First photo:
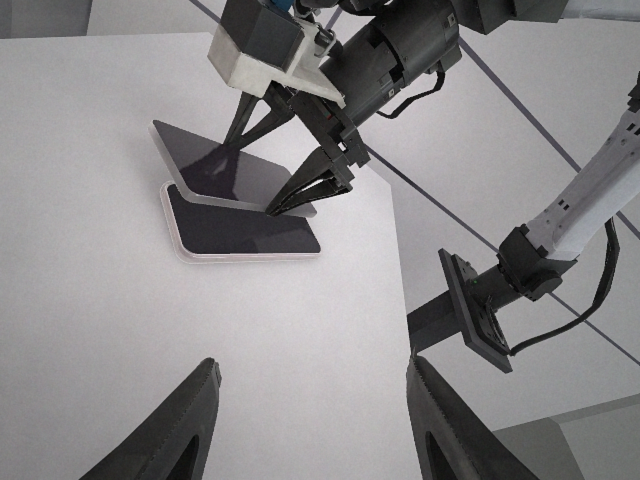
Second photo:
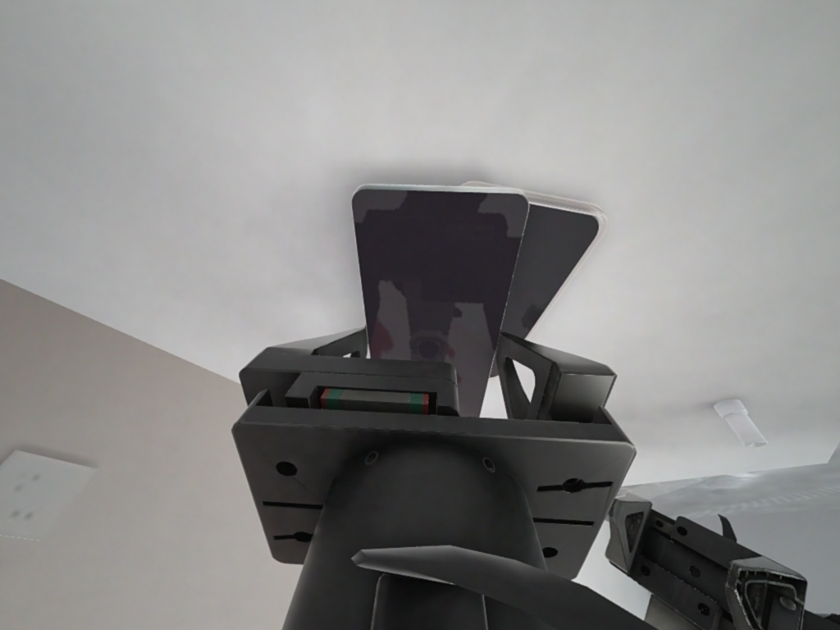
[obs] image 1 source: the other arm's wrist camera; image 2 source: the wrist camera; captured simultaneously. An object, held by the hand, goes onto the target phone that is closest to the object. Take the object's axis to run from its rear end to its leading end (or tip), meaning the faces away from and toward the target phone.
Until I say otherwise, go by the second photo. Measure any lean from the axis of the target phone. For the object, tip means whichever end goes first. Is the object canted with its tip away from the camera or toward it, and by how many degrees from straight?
Tip away from the camera, 10°

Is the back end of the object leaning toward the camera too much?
Yes

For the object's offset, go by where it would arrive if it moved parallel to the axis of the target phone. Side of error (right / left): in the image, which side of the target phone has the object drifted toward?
Left

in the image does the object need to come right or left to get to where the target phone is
right

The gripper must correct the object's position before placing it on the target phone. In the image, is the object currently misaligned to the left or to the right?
To the left

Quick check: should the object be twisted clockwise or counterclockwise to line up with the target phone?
clockwise

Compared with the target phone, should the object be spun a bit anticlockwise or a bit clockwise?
clockwise

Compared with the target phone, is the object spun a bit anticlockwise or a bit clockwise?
anticlockwise
